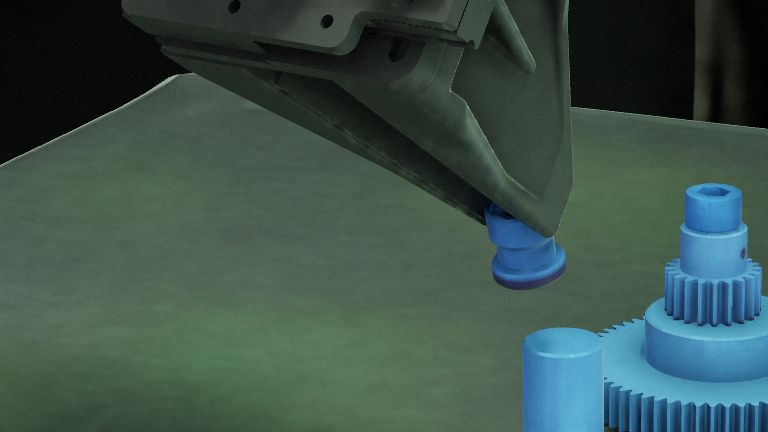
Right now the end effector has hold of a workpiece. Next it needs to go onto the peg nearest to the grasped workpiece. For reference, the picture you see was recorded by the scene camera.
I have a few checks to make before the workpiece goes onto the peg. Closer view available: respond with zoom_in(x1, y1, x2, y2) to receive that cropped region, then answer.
zoom_in(380, 152, 660, 432)
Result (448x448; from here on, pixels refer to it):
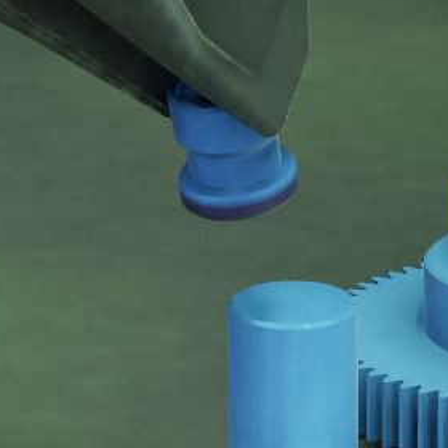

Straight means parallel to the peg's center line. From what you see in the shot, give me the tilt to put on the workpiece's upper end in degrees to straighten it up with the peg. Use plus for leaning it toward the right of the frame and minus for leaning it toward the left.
8°

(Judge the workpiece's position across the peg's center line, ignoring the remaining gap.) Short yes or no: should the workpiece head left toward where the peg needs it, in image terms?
No

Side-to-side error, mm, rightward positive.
-6.3 mm

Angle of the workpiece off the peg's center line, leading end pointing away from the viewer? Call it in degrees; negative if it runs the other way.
+10

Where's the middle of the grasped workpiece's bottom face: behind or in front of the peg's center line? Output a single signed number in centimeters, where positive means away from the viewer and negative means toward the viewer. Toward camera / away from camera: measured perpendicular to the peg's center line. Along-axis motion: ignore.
-0.60

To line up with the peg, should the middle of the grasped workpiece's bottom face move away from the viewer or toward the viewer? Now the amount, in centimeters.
Away, 0.60 cm
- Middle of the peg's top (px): [293, 302]
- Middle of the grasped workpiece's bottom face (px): [240, 192]
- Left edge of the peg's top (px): [227, 302]
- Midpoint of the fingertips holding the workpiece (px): [237, 79]
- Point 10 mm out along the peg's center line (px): [292, 225]
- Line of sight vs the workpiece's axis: 61°
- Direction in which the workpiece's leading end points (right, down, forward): [0.18, 0.87, 0.46]
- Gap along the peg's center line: 1.64 cm
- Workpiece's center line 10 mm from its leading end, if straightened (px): [240, 113]
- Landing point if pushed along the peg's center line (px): [241, 319]
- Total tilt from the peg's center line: 13°
